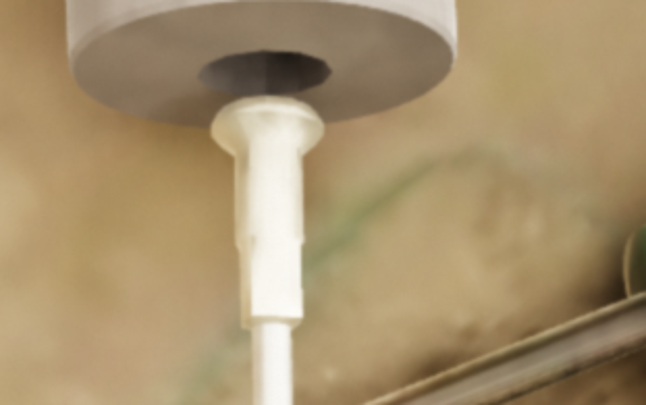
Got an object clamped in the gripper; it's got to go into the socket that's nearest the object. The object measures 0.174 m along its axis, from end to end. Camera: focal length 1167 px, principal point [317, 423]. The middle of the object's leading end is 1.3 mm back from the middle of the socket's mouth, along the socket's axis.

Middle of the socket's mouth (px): [264, 74]

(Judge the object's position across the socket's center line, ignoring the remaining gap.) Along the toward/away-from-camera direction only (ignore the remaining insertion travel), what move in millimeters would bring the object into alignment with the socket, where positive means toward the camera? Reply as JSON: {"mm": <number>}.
{"mm": 4.1}

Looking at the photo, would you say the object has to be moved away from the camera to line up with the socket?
No
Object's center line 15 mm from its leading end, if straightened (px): [275, 288]

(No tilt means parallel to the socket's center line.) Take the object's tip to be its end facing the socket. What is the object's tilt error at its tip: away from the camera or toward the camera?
The tip is off by 6.2° away from the camera.
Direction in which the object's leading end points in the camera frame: [-0.03, -0.99, 0.15]

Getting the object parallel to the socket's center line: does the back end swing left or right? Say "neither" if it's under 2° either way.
neither
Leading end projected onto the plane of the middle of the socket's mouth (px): [266, 91]
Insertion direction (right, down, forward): [-0.05, -1.00, 0.04]
